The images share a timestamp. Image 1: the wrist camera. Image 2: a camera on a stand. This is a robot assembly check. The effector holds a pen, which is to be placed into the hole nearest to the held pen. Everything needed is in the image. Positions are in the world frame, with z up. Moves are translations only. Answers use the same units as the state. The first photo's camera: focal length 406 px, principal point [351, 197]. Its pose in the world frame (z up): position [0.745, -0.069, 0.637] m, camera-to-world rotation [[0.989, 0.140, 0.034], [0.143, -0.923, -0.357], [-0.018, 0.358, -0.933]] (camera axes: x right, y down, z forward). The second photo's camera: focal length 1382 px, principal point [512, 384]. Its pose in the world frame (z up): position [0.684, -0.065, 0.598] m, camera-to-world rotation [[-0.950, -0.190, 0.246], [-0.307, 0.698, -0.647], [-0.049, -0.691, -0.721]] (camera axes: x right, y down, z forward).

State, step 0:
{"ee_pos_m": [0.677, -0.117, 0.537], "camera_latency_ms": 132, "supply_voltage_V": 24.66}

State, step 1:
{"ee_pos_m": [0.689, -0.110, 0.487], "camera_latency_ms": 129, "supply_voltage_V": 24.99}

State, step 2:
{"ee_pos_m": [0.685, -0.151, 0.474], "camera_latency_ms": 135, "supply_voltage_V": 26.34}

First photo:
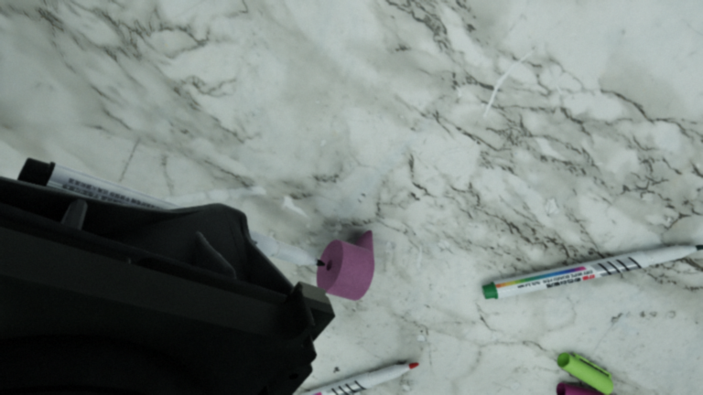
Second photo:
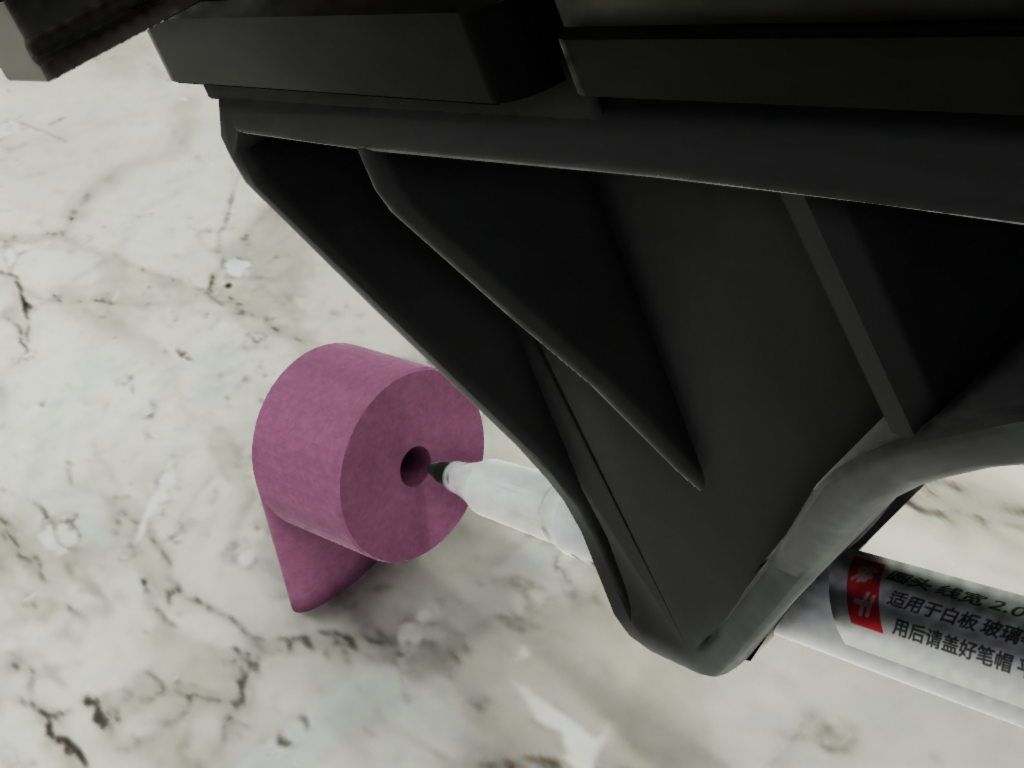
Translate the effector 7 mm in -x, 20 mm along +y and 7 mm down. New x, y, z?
[0.678, -0.131, 0.467]
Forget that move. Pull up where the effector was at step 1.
[0.689, -0.110, 0.487]
